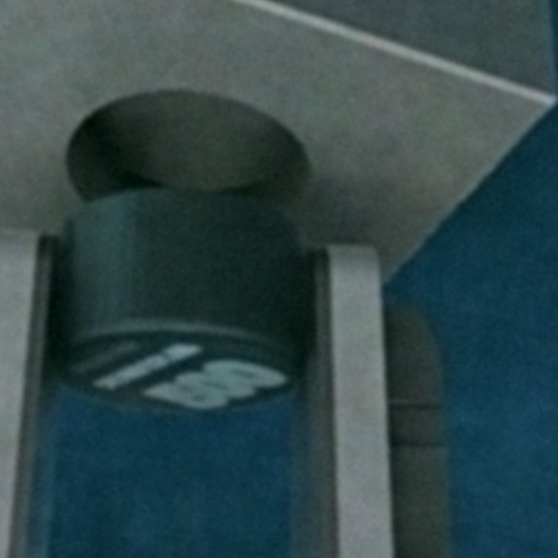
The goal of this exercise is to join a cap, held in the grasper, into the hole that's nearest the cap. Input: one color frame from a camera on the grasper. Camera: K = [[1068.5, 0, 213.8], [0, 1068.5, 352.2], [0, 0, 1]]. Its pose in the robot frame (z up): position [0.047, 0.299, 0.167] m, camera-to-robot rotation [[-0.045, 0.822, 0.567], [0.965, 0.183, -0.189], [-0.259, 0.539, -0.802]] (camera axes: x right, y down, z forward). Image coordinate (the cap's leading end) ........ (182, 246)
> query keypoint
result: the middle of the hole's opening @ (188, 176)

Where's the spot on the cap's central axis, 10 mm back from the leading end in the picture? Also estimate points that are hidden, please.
(179, 329)
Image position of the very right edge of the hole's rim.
(311, 191)
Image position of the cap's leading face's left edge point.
(57, 240)
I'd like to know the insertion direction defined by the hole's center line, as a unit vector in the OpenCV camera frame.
[0.08, -0.87, 0.49]
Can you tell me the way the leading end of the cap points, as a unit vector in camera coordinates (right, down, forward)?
[0.02, -0.94, 0.34]
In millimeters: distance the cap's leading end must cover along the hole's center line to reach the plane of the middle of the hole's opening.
9.9 mm
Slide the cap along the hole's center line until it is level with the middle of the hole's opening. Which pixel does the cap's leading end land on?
(190, 177)
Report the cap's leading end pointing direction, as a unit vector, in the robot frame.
[-0.58, -0.22, -0.79]
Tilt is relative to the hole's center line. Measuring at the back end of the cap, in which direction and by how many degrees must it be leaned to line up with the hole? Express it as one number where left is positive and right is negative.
+4°
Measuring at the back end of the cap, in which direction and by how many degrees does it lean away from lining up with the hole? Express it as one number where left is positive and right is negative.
-4°
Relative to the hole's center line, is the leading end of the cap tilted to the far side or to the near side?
Near side
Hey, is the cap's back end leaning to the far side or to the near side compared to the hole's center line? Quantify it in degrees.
9° to the far side
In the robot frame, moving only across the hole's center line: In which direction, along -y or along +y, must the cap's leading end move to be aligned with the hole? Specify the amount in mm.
0.2 mm -y
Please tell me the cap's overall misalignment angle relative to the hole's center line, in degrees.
10
